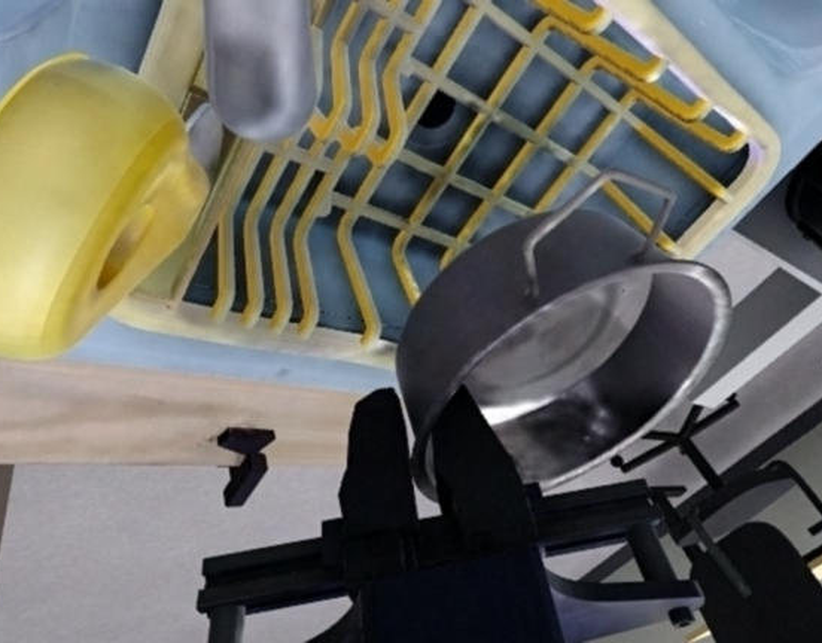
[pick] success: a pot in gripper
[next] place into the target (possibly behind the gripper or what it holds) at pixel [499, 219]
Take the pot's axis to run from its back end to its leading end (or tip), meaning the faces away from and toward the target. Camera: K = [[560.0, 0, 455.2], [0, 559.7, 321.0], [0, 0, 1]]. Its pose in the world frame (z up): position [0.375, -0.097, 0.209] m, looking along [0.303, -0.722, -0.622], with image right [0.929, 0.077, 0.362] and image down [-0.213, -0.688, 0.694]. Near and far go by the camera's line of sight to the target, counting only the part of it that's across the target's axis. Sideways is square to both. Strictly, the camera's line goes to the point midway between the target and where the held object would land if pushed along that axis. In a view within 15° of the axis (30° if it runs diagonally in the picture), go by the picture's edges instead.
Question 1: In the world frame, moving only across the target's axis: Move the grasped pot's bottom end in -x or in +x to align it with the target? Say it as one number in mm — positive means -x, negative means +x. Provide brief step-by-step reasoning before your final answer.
Move right ≈ 11.2 mm, along [0.85, 0.53, 0.00]
Move away from the camera ≈ -25.0 mm, along [0.53, -0.85, 0.00]
x: 11.2 × 0.85 + -25.0 × 0.53 = -3.7 mm
Answer: 3.7
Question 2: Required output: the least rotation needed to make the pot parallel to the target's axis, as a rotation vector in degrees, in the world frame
[1, -3, 0]
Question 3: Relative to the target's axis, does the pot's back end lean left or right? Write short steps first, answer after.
Leading end at x=520, y=318
30 mm back along its center line: x=571, y=391
If it were straight, that would be at x=567, y=393
The difference has a component of 4.8 px right
At about 3.62 px/mm, that's 4.8 / 3.62 = 1.3 mm
Its back end leans asin(1.3 / 30) = 2° that way, so its leading end points left
Answer: Right
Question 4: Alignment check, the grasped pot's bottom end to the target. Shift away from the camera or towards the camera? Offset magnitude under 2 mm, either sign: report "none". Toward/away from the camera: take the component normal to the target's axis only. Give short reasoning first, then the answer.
Leading end at x=520, y=318, target at x=499, y=219
Gap along the axis ≈ 15.9 mm
Pushed straight in, it lands at x=499, y=285
Its miss has a component of 54.1 px away from the camera
Scale that way ≈ 2.17 px/mm
Offset = 54.1 / 2.17 = 24.9 mm
Answer: Towards
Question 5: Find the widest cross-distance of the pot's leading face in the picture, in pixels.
268
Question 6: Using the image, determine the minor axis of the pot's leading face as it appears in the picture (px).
156
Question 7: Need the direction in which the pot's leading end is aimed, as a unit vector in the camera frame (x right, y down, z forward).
[-0.40, -0.68, 0.62]
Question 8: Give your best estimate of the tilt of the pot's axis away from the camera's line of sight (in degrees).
55
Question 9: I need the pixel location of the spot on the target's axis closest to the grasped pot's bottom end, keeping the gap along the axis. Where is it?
x=523, y=253
